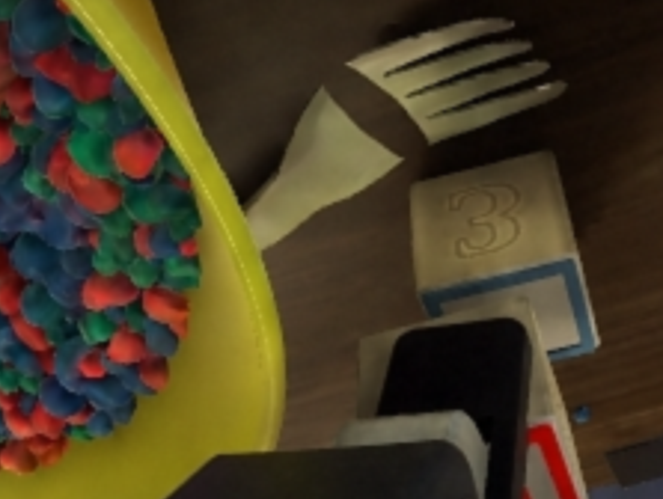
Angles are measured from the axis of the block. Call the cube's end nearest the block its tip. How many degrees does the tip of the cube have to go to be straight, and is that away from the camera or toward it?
12°, toward the camera
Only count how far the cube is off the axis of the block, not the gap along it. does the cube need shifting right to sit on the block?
yes
